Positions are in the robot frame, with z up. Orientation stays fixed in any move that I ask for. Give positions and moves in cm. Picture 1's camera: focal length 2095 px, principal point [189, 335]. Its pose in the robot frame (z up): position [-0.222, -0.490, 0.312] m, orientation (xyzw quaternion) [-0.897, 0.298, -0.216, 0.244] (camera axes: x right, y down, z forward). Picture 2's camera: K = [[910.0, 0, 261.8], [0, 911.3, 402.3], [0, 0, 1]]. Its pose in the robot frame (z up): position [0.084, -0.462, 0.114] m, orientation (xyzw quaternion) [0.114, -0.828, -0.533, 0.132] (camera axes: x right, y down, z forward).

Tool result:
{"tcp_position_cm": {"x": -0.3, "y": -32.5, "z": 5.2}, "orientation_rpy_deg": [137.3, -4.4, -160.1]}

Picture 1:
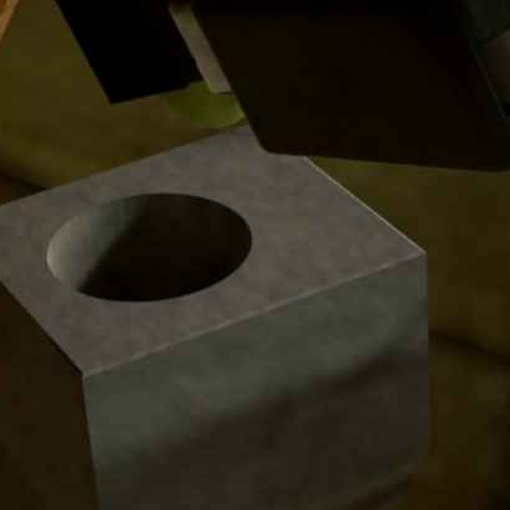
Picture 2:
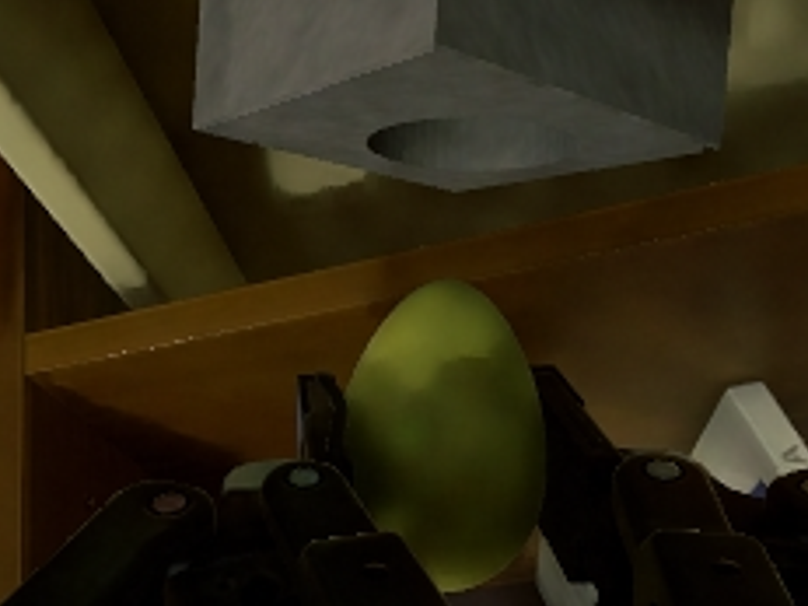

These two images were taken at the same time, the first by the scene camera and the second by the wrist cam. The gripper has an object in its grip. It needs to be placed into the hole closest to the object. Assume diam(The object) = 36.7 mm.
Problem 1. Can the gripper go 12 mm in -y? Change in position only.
{"x": 0.0, "y": -1.2, "z": 0.0}
